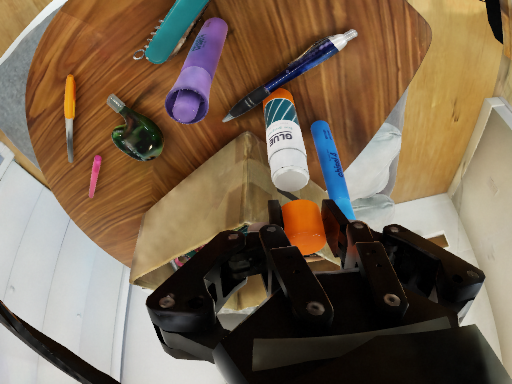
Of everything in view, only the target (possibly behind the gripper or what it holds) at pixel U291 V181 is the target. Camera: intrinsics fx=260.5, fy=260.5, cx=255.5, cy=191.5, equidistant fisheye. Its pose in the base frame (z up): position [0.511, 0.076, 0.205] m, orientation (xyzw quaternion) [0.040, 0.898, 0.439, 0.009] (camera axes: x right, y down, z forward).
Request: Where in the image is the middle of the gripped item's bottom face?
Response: (299, 212)
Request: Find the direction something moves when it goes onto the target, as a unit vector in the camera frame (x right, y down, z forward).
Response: [-0.02, -0.79, 0.62]
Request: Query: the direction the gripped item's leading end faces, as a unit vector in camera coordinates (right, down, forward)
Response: [-0.01, -0.75, 0.66]
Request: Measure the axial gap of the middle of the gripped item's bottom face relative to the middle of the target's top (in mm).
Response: 15
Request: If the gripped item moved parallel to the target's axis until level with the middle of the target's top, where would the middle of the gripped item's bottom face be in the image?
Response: (296, 194)
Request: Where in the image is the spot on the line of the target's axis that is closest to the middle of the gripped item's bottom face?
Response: (293, 200)
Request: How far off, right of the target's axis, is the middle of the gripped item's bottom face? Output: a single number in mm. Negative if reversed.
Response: 2
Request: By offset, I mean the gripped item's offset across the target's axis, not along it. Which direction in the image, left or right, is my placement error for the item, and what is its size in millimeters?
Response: Right, 2 mm
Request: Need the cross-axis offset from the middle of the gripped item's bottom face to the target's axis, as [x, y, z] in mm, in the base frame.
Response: [4.0, -14.3, 0.0]
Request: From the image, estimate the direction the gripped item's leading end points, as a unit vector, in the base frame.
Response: [0.00, 0.06, -1.00]
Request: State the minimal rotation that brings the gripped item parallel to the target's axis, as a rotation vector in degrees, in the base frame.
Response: [-4, 0, 0]
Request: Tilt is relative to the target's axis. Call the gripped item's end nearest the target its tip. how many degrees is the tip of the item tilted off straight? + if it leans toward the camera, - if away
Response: -3.6°
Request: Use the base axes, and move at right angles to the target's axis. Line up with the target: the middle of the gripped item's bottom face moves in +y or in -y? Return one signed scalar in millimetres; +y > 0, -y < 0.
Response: -14
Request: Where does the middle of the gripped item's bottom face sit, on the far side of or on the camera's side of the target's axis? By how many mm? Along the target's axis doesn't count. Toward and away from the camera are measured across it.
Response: 15 mm to the far side
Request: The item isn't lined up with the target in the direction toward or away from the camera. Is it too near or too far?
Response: Too far
